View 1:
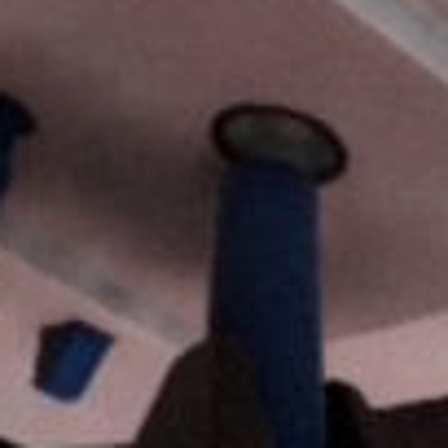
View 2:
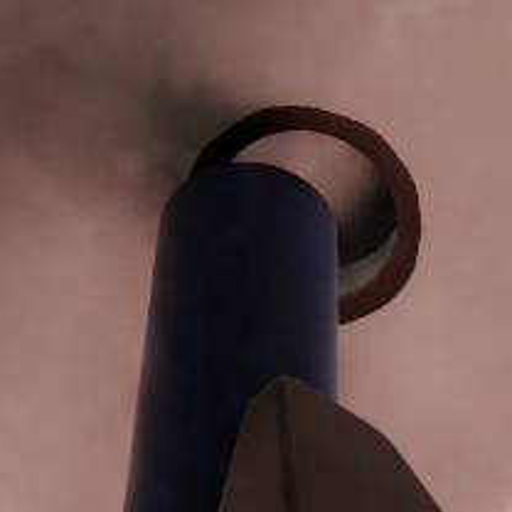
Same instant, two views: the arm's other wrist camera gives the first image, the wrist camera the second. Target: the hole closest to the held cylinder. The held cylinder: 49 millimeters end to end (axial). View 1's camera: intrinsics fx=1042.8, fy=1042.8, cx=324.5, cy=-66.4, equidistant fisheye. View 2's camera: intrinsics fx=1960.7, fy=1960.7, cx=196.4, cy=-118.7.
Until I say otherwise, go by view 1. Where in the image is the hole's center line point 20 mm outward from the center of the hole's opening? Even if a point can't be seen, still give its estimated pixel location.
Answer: (244, 260)
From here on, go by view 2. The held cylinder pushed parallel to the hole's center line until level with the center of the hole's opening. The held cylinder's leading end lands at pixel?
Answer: (257, 209)
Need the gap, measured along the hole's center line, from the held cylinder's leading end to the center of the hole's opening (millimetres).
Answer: 5 mm
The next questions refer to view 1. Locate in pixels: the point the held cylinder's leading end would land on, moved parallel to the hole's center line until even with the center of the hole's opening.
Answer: (274, 161)
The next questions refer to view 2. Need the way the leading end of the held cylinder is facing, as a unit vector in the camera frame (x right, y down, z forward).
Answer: [0.06, -0.45, 0.89]
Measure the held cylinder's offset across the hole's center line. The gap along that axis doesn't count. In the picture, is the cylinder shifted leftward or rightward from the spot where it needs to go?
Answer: It's shifted leftward.
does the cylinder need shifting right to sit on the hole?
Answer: yes
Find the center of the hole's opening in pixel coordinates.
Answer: (304, 218)
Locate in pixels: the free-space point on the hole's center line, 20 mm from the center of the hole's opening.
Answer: (270, 313)
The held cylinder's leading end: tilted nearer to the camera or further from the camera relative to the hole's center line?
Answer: Nearer
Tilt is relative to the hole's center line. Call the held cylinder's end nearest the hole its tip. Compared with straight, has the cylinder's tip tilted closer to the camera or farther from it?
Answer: Closer to the camera.
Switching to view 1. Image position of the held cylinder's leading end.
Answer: (266, 189)
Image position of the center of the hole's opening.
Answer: (278, 146)
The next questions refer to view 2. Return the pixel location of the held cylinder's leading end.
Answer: (247, 232)
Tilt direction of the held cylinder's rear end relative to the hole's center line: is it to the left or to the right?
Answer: Right
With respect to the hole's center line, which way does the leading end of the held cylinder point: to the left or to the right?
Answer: Left
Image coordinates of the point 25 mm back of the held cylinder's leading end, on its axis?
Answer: (236, 426)
